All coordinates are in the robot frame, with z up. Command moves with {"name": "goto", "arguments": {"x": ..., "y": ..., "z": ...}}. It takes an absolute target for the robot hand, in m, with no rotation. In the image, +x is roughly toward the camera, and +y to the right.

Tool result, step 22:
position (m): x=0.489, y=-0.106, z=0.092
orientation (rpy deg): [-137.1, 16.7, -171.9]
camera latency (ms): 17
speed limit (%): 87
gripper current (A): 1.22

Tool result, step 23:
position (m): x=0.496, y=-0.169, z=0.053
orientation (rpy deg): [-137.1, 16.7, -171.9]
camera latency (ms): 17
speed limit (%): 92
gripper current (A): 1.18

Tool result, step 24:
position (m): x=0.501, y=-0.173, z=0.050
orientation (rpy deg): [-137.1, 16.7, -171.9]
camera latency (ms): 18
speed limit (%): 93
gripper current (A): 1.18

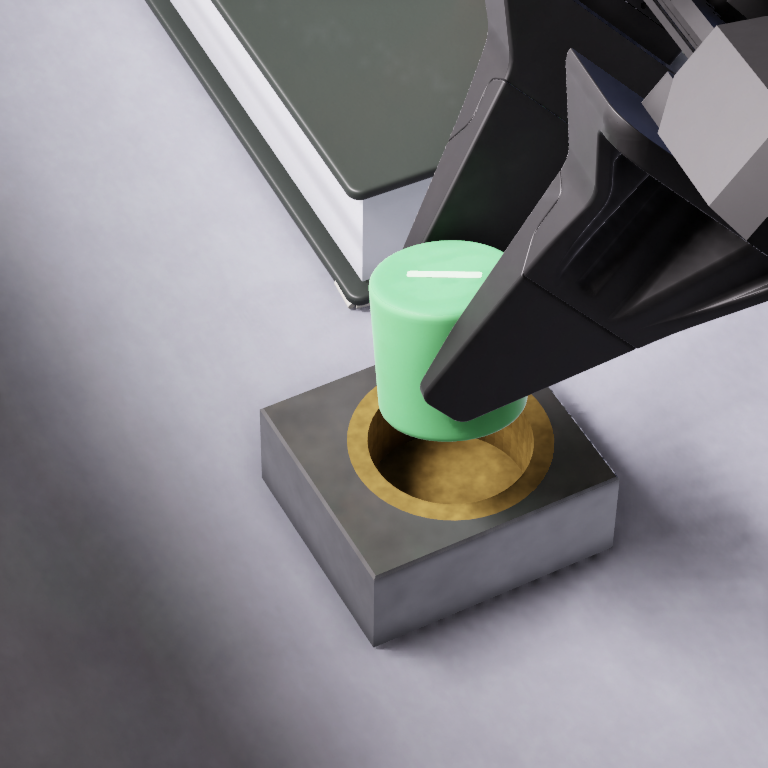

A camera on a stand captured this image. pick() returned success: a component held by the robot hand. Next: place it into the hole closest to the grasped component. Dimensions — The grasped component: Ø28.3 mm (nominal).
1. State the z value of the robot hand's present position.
0.050 m
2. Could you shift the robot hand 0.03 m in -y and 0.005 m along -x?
{"name": "goto", "arguments": {"x": 0.496, "y": -0.203, "z": 0.050}}
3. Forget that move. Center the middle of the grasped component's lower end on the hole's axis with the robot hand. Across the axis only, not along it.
{"name": "goto", "arguments": {"x": 0.494, "y": -0.172, "z": 0.050}}
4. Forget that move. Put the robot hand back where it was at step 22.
{"name": "goto", "arguments": {"x": 0.489, "y": -0.106, "z": 0.092}}
